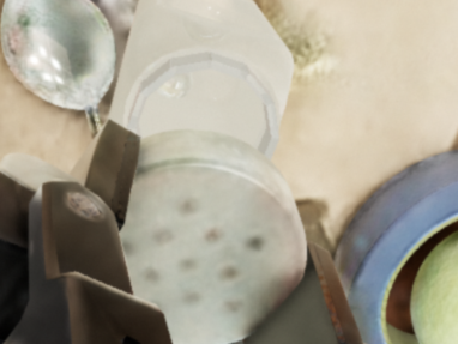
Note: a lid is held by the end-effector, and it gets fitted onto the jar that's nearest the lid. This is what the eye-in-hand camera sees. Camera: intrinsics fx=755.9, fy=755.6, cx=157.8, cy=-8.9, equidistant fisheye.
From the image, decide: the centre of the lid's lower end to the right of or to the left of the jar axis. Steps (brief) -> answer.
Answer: Leading end at x=190, y=222, jar at x=203, y=134
Gap along the axis ≈ 31.9 mm
Pushed straight on, it lands at x=186, y=161
Its miss has a component of 19.9 px to the left
Scale that way ≈ 4.3 px/mm
Offset = 19.9 / 4.3 = 4.6 mm
Final answer: left
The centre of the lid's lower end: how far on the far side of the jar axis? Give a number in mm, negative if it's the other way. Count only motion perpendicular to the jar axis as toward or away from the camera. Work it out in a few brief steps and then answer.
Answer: Leading end at x=190, y=222, jar at x=203, y=134
Gap along the axis ≈ 31.9 mm
Pushed straight on, it lands at x=186, y=161
Its miss has a component of 25.6 px further from the camera
Scale that way ≈ 3.98 px/mm
Offset = 25.6 / 3.98 = 6.4 mm
Final answer: 6.4
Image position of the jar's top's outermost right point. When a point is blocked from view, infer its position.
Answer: x=279, y=125
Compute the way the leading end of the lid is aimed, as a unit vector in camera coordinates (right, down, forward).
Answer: [0.03, -0.17, 0.98]
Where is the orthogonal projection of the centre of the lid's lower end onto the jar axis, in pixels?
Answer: x=211, y=190
